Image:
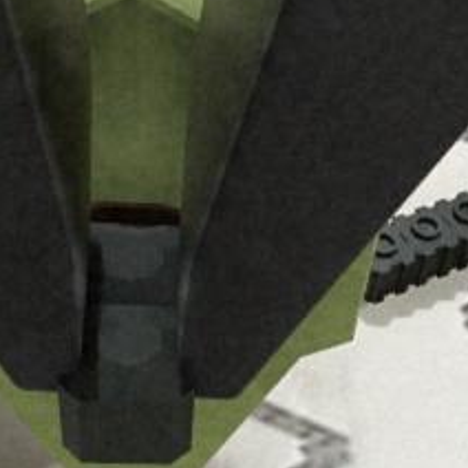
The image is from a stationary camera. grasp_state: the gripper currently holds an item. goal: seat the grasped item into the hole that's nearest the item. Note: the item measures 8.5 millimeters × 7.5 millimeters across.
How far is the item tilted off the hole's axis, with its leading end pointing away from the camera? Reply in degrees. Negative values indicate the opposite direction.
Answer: 2

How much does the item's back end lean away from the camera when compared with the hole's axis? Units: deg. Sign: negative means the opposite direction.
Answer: -2

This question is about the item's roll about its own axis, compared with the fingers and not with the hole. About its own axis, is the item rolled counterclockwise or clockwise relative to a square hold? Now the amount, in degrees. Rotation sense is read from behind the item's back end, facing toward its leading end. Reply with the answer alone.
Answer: 2 degrees counterclockwise

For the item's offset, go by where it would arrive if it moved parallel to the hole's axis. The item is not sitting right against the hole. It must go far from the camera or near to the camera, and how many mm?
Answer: Far from the camera, by 7 mm.

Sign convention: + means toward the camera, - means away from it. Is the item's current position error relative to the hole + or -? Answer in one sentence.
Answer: The error is +.

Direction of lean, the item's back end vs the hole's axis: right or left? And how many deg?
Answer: 1 degree left

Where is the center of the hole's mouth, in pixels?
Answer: (132, 246)

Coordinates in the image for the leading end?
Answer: (133, 254)

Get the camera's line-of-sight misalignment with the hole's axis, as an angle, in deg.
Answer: 46

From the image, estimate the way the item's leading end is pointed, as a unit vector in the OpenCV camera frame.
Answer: [-0.05, -0.81, 0.59]

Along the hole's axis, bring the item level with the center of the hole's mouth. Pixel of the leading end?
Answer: (135, 176)

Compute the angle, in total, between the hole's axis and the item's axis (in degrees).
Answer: 3

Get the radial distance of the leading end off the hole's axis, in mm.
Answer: 7
